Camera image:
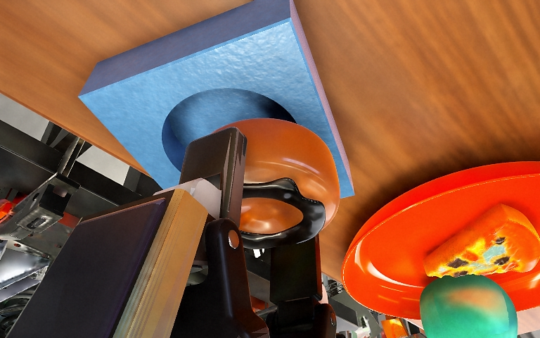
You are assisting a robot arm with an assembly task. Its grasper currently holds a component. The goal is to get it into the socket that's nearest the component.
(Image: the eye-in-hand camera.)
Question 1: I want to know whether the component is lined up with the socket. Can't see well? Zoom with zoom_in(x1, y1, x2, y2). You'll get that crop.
zoom_in(40, 0, 370, 330)
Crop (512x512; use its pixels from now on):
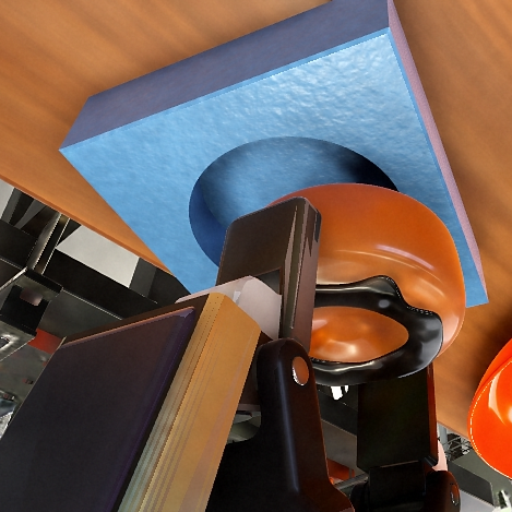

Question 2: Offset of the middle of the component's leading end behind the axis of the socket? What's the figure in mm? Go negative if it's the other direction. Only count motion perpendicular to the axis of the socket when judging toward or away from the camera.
+0.3

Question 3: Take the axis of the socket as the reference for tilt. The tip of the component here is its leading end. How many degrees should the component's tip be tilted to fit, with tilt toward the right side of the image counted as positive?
2°

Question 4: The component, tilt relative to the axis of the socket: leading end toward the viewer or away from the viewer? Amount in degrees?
toward, 3°

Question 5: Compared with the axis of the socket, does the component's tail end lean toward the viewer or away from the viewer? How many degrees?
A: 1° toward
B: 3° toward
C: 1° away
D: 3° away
D

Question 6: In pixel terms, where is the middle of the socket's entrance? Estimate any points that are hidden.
(298, 227)

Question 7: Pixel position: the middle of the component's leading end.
(345, 258)

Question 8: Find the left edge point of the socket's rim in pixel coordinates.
(188, 220)

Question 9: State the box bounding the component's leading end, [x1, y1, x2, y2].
[237, 179, 452, 318]

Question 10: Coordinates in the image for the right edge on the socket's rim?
(406, 233)

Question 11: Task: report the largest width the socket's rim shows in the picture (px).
218 px

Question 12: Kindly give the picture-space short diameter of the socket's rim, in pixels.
158 px

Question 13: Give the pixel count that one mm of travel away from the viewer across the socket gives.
2.6

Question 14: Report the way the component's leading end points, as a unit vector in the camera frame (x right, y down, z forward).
[-0.02, -0.77, 0.64]

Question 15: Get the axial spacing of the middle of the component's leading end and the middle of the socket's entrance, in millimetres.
11.0 mm

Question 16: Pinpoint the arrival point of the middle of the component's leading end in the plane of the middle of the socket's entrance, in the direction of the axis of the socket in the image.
(346, 230)
